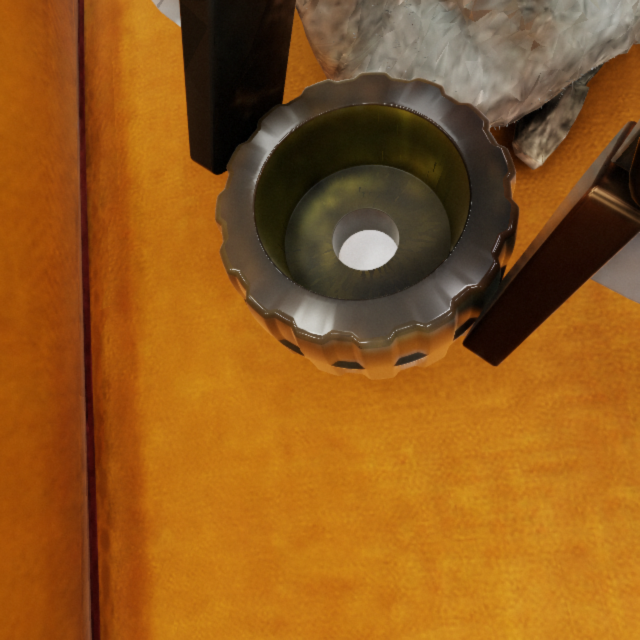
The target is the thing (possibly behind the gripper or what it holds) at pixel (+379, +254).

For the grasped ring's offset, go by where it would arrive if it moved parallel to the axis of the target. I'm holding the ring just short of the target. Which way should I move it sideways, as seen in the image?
Right.
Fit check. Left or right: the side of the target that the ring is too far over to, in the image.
Left
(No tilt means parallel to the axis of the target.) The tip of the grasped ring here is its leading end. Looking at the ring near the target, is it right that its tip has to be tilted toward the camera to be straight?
No
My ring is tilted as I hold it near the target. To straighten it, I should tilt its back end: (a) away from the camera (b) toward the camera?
b
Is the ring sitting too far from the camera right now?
No
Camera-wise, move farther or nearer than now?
Farther
